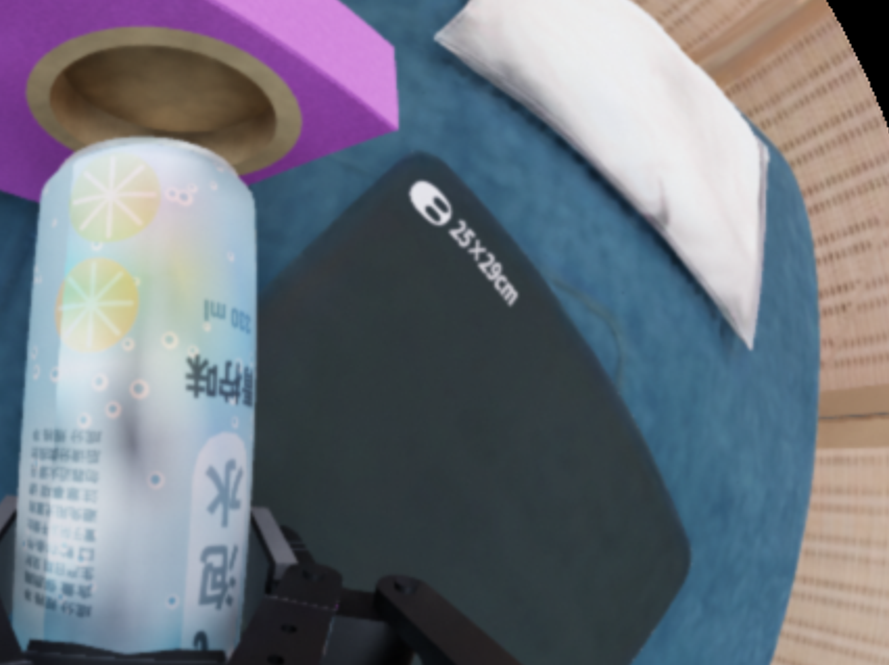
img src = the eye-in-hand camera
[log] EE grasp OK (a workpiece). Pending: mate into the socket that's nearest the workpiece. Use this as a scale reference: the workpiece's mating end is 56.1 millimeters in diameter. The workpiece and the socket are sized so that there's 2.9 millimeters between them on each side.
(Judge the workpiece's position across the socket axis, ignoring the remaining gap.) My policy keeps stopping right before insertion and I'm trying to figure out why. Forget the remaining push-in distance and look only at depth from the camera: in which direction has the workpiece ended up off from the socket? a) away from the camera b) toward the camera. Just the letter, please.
a

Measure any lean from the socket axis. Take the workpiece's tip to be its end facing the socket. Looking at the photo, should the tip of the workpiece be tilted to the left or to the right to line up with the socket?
To the right.

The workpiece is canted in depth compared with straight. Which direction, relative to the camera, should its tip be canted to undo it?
Toward the camera
